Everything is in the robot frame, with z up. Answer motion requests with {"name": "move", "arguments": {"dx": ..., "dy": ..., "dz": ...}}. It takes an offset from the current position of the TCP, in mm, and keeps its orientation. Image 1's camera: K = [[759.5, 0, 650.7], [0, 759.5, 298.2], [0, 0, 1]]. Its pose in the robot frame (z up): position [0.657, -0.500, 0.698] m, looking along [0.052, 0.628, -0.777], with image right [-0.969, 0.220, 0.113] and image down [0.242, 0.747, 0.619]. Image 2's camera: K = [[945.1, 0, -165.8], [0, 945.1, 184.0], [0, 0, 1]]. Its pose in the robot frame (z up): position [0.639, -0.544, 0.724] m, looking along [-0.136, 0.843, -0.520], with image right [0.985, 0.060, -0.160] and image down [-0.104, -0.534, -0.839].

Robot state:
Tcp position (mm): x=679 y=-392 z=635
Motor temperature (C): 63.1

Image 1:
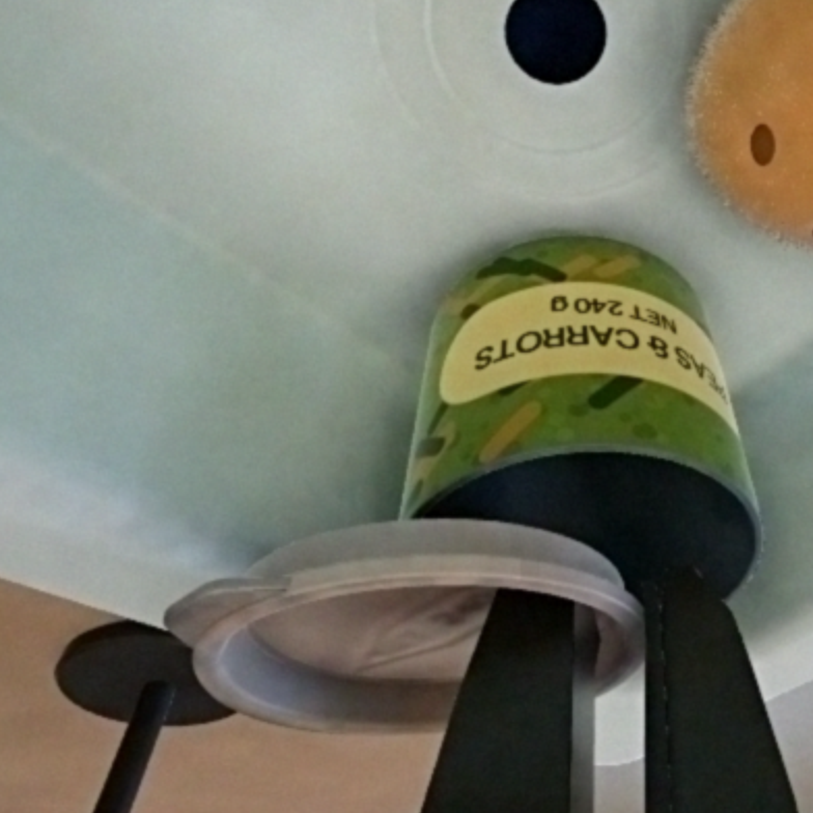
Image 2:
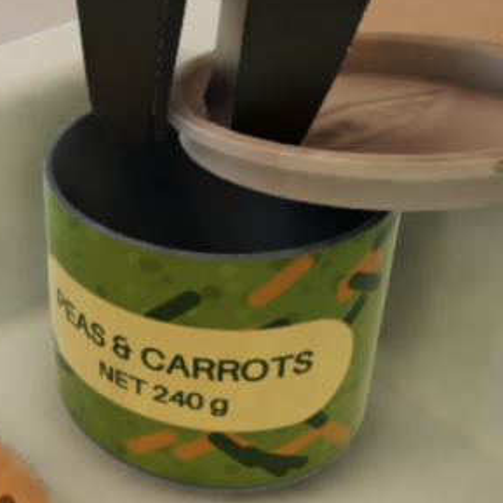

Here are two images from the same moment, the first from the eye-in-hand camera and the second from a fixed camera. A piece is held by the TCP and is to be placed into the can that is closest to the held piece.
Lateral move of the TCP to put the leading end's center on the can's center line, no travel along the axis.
{"name": "move", "arguments": {"dx": -21, "dy": 10, "dz": 0}}
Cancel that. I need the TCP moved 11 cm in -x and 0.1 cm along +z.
{"name": "move", "arguments": {"dx": -110, "dy": 0, "dz": 1}}
